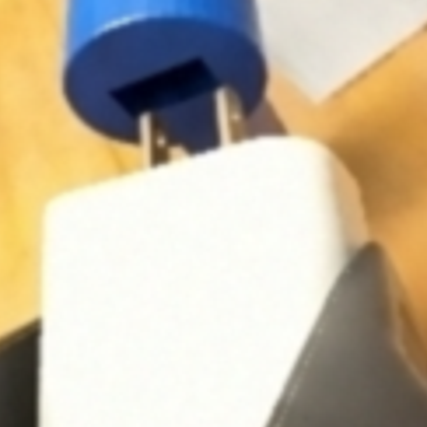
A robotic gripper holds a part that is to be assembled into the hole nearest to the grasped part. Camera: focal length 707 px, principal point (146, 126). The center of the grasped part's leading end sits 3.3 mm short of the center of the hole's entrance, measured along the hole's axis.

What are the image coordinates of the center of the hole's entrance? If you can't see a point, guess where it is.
(165, 89)
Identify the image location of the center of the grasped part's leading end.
(190, 103)
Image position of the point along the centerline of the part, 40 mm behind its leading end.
(213, 379)
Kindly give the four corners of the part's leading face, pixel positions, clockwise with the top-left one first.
(140, 108), (223, 80), (241, 98), (159, 124)
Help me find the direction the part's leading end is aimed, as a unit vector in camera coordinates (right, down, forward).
[-0.04, -0.88, 0.48]
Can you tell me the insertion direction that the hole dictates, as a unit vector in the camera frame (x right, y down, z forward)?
[-0.02, -0.80, 0.60]
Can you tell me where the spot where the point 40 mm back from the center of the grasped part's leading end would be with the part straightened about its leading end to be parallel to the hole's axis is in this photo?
(208, 367)
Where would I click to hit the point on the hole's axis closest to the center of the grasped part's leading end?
(165, 106)
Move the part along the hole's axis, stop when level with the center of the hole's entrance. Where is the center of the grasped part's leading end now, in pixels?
(189, 86)
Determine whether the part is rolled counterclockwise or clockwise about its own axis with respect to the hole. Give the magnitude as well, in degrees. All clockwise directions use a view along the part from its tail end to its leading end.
Counterclockwise, 2°
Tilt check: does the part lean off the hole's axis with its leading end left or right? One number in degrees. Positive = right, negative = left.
-1
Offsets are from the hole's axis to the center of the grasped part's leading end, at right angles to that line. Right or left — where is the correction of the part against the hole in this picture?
Left
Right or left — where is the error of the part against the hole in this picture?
Right
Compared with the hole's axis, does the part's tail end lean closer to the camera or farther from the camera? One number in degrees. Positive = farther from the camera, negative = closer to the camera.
9
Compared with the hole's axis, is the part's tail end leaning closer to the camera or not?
No
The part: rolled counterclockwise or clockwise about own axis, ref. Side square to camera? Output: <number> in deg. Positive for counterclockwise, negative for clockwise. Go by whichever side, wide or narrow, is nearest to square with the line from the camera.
25
